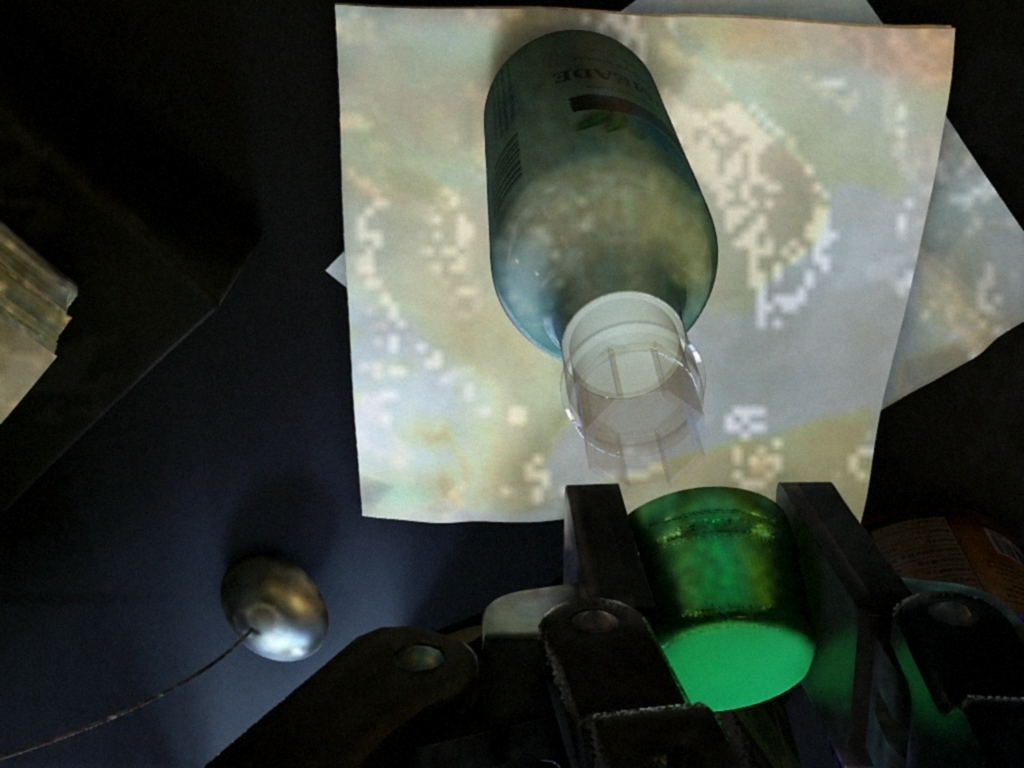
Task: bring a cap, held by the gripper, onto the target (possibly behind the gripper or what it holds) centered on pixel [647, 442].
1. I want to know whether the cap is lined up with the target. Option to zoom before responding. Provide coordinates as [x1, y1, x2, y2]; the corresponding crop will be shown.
[404, 148, 1024, 768]
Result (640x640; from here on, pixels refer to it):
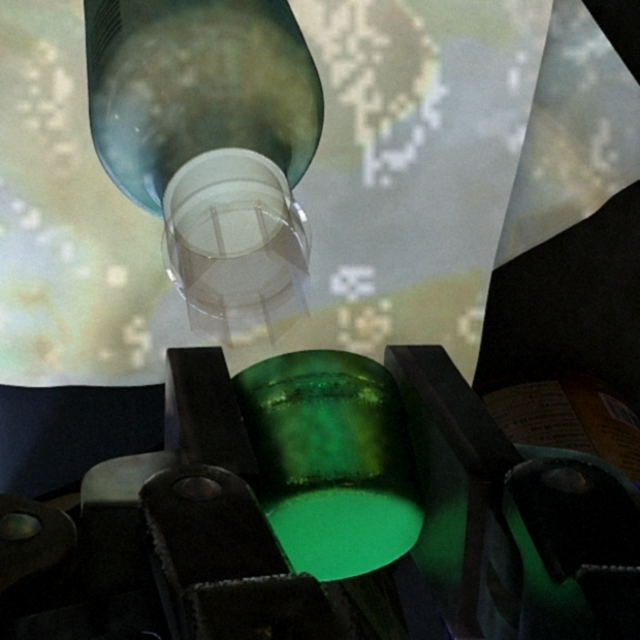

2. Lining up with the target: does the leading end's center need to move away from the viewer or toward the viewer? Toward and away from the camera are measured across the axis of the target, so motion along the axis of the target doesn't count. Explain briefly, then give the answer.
Leading end at [303, 405], target at [250, 304]
Gap along the axis ≈ 34.3 mm
Pushed straight on, it lands at [267, 264]
Its miss has a component of 35.2 px toward the viewer
Scale that way ≈ 5.23 px/mm
Offset = 35.2 / 5.23 = 6.7 mm
Answer: away

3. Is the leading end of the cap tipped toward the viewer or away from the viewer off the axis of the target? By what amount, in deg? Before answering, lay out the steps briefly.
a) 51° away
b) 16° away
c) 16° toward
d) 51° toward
Leading end at [303, 405]
10 mm back along its center line: [316, 470]
If it were straight, that would be at [316, 456]
The difference has a component of 16.0 px away from the viewer
At about 5.89 px/mm, that's 16.0 / 5.89 = 2.7 mm
Its rear end leans asin(2.7 / 10) = 16° that way, so its leading end points toward the viewer
Answer: c

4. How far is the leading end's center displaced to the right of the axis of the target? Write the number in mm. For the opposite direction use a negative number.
4.0

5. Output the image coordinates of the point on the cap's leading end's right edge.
[398, 387]

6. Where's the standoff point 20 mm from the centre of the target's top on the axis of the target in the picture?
[268, 383]

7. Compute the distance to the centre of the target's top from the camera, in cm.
20.1 cm

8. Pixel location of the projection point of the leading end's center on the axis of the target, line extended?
[283, 448]
